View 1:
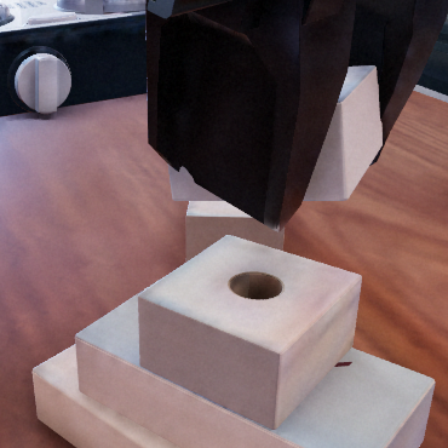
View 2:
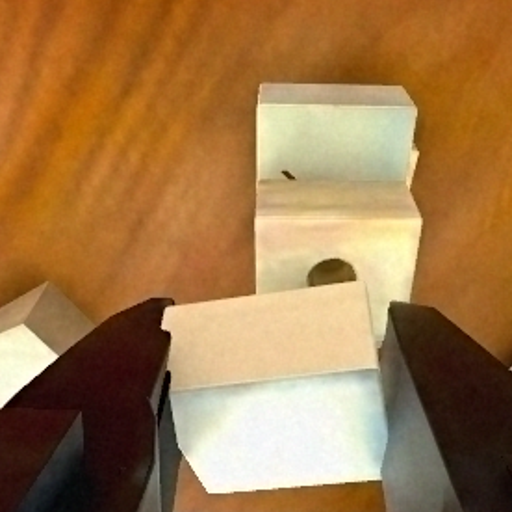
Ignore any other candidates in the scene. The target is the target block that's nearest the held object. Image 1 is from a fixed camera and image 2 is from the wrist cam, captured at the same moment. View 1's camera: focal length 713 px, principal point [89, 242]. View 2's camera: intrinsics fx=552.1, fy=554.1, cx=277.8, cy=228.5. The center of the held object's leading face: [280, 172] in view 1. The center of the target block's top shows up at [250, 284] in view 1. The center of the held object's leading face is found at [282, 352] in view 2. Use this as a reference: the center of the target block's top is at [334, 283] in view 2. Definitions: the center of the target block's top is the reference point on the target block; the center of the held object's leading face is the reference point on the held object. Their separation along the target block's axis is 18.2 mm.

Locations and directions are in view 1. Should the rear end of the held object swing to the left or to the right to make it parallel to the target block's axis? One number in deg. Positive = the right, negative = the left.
9

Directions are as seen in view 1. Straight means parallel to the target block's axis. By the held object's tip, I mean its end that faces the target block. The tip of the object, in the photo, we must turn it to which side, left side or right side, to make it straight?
left

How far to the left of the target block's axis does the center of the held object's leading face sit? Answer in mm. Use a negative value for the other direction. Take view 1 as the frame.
-4

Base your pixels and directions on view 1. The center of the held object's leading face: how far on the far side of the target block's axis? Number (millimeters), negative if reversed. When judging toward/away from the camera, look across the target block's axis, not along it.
9

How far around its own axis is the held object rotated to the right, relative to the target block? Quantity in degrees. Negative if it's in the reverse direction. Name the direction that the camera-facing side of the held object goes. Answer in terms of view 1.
12

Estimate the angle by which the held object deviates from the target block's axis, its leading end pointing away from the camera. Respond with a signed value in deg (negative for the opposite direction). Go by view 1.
-5
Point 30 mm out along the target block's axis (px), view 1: [259, 125]
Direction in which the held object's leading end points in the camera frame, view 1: [0.18, 0.92, 0.34]
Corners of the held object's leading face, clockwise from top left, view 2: [163, 305], [365, 277], [383, 392], [217, 410]
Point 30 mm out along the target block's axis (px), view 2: [351, 406]
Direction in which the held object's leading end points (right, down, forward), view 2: [0.01, -0.65, 0.76]
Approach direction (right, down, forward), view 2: [0.01, -0.51, 0.86]
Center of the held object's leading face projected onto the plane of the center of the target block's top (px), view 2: [282, 286]
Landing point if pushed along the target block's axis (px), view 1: [274, 261]

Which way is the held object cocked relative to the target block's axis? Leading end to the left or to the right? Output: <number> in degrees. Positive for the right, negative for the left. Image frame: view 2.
1
